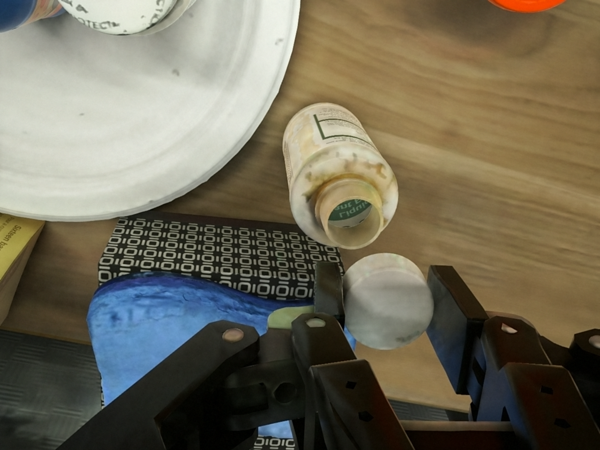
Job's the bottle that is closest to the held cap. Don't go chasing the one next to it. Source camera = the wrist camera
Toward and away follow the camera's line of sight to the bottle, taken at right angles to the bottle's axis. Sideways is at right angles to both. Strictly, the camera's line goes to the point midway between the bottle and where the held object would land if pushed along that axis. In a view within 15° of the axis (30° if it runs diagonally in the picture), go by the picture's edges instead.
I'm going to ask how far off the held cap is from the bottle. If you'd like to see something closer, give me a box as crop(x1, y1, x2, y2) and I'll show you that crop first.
crop(230, 160, 450, 380)
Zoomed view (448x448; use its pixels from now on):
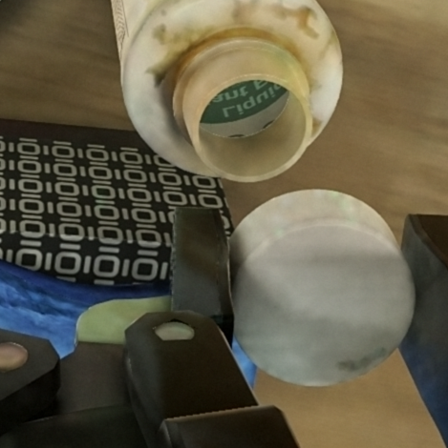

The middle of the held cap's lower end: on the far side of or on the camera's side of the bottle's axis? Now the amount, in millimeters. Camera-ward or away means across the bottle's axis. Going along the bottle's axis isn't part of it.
8.4 mm to the far side

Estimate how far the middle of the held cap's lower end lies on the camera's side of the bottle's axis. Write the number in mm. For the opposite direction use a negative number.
-8.4

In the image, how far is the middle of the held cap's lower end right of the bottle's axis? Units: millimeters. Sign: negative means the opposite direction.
0.5

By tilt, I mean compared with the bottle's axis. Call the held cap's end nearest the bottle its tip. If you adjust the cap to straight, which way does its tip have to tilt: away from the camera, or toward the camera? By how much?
Toward the camera, 8.8 degrees

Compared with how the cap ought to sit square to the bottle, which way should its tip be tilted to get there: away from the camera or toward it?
Toward it
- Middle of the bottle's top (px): (252, 129)
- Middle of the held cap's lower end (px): (309, 272)
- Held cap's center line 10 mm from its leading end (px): (320, 303)
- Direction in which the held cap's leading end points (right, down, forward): [-0.02, -0.32, 0.95]
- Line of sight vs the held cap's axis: 27.7 degrees
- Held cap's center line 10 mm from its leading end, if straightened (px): (324, 311)
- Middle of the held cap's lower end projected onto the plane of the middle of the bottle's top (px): (269, 167)
